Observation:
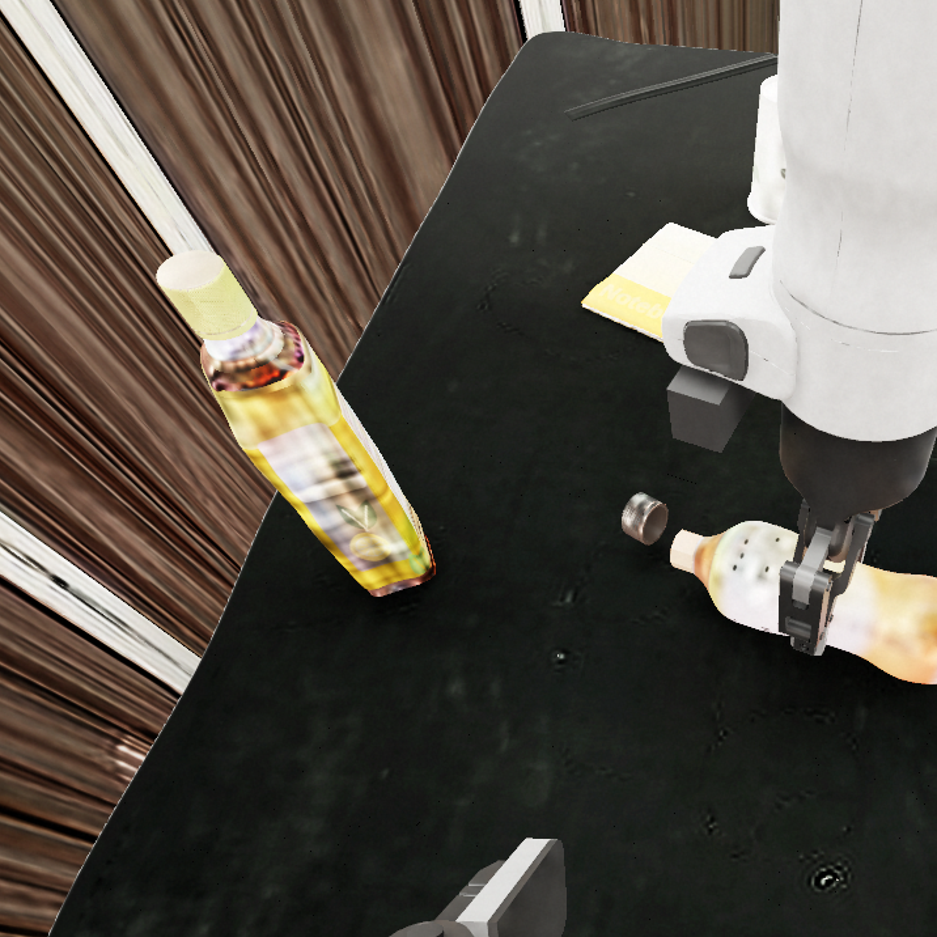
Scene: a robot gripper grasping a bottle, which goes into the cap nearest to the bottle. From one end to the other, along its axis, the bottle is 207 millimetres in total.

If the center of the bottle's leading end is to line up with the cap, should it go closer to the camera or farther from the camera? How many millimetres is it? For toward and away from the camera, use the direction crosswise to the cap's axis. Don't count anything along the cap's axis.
14.9 mm farther
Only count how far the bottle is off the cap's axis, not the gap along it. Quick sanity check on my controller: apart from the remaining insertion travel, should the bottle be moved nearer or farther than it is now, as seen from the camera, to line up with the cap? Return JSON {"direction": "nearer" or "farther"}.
{"direction": "farther"}
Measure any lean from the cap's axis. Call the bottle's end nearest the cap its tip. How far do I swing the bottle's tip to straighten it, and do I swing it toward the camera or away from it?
6°, away from the camera
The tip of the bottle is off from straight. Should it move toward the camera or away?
away
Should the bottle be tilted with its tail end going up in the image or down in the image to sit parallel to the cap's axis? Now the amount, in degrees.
10° down
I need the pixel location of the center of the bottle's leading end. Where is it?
(677, 548)
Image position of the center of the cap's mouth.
(655, 524)
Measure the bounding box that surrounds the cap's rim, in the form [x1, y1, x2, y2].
[643, 506, 666, 542]
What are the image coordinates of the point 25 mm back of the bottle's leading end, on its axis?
(710, 559)
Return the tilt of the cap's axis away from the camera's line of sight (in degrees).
62
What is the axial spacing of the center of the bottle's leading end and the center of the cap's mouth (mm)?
30.9
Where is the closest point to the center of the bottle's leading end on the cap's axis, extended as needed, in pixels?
(690, 544)
